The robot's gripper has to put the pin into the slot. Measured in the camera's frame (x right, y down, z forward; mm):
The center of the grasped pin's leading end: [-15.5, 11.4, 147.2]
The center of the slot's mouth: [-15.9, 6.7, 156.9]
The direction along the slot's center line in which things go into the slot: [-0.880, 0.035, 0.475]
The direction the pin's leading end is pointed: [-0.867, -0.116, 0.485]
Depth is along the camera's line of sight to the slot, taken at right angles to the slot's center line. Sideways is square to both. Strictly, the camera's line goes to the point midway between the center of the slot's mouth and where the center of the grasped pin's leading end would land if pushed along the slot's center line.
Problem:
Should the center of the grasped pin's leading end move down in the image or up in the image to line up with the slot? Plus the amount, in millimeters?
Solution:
5.3 mm up

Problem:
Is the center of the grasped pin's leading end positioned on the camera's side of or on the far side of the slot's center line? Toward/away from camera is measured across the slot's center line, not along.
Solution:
camera's side

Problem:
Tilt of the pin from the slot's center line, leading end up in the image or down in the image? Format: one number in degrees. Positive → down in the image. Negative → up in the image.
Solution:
-9
